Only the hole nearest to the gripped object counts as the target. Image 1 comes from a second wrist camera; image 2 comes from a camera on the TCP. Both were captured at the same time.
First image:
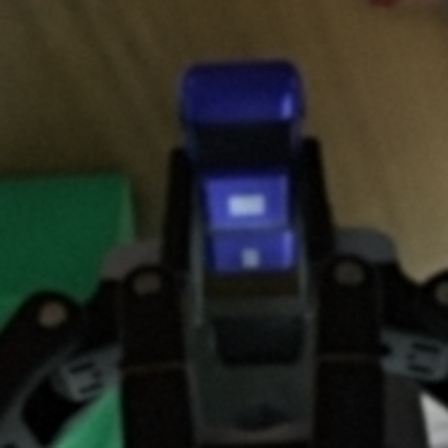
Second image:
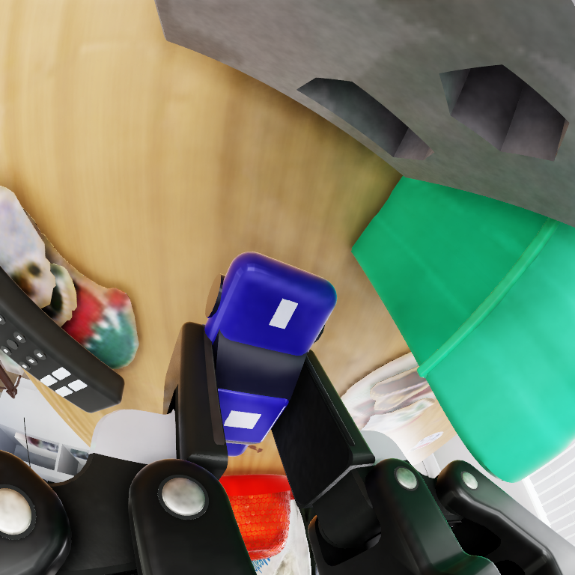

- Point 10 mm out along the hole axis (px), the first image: (258, 321)
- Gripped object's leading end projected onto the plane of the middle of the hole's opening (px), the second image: (370, 126)
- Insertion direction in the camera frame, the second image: [0.46, -0.85, -0.27]
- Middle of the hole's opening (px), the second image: (371, 121)

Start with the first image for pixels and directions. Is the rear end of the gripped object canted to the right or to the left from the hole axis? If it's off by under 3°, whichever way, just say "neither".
neither
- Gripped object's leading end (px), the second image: (294, 267)
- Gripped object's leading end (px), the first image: (251, 263)
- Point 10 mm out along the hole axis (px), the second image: (349, 161)
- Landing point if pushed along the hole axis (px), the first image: (253, 333)
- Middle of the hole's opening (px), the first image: (259, 340)
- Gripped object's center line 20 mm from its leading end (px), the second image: (257, 341)
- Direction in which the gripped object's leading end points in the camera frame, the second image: [0.44, -0.85, -0.28]

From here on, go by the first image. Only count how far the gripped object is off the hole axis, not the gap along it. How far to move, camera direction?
2.4 mm toward the camera.

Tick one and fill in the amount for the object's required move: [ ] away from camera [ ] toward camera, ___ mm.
Toward camera, 2.4 mm
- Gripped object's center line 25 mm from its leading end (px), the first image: (247, 199)
